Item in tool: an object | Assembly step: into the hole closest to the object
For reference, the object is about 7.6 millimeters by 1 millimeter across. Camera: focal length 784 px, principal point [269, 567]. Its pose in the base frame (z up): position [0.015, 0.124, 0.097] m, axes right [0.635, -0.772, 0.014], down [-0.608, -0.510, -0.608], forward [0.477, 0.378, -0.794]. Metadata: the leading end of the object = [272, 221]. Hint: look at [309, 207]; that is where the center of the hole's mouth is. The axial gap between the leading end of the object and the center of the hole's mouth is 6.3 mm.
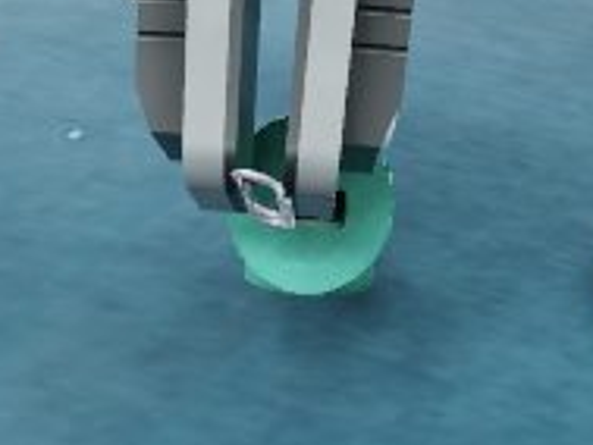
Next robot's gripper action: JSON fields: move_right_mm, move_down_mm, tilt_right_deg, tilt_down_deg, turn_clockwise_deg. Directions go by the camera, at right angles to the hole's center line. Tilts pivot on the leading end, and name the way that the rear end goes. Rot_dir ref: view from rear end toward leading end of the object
{"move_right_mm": 5.6, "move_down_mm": -1.8, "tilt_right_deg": 0, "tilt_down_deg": 13, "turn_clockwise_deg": -13}
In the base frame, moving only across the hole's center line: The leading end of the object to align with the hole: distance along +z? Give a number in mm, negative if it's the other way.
1.8
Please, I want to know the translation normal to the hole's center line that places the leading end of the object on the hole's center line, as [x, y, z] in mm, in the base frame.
[3.8, -4.0, 1.8]
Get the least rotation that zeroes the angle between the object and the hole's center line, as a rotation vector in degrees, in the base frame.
[8, -11, 0]
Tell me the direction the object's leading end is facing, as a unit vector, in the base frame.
[0.64, 0.44, -0.62]
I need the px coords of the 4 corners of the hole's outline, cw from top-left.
[272, 185], [348, 190], [345, 229], [270, 224]
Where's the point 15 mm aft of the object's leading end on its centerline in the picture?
[266, 201]
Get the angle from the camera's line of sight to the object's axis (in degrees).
11
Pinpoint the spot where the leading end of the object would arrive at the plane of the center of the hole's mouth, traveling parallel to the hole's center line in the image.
[274, 219]
